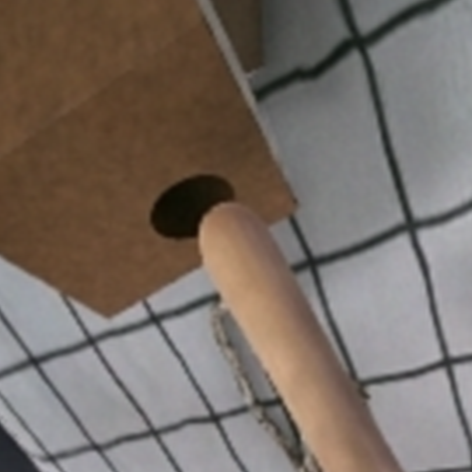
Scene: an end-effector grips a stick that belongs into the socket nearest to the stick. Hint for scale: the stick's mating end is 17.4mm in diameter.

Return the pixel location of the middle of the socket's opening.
[193, 209]
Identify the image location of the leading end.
[223, 225]
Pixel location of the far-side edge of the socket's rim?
[204, 233]
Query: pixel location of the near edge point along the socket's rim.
[180, 180]
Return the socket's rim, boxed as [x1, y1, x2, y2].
[150, 175, 235, 239]
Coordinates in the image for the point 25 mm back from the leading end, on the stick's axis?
[272, 311]
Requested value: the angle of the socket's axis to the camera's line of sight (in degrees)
58
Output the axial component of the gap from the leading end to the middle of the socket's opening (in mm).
14.8
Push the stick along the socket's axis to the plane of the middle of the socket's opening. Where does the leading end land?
[198, 164]
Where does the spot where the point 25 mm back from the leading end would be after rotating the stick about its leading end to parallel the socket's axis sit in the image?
[266, 325]
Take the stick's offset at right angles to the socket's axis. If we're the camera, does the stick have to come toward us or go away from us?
away from us
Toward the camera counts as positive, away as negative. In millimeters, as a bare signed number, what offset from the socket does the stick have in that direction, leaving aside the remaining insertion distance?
14.2
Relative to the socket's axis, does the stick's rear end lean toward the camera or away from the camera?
toward
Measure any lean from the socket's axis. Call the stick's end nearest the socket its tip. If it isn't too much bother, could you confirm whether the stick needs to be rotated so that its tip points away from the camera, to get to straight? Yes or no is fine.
No
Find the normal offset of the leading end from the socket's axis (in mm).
15.2
